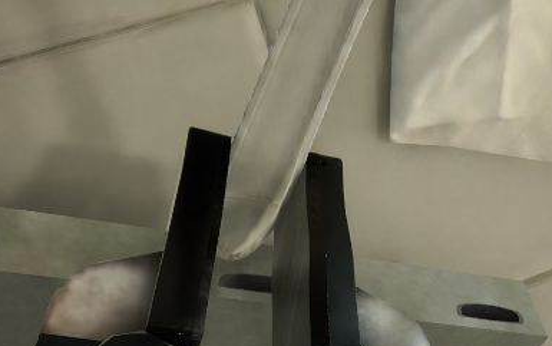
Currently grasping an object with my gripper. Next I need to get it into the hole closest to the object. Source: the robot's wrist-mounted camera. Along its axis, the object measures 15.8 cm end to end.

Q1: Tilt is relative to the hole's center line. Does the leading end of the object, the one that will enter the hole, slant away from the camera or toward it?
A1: away
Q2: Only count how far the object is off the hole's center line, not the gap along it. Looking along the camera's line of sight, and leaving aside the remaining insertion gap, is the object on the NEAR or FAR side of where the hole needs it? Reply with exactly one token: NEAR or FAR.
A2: FAR
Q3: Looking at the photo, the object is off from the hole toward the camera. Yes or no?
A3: No
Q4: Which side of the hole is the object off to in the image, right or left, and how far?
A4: Left, 7.8 mm
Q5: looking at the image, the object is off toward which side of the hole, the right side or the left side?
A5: the left side
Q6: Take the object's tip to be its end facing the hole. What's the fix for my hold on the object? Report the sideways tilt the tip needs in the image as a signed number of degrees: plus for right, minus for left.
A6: 3.2°
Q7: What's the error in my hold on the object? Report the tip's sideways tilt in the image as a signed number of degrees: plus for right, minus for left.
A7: -3.2°
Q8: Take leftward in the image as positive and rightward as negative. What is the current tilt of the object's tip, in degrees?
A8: 3.2°
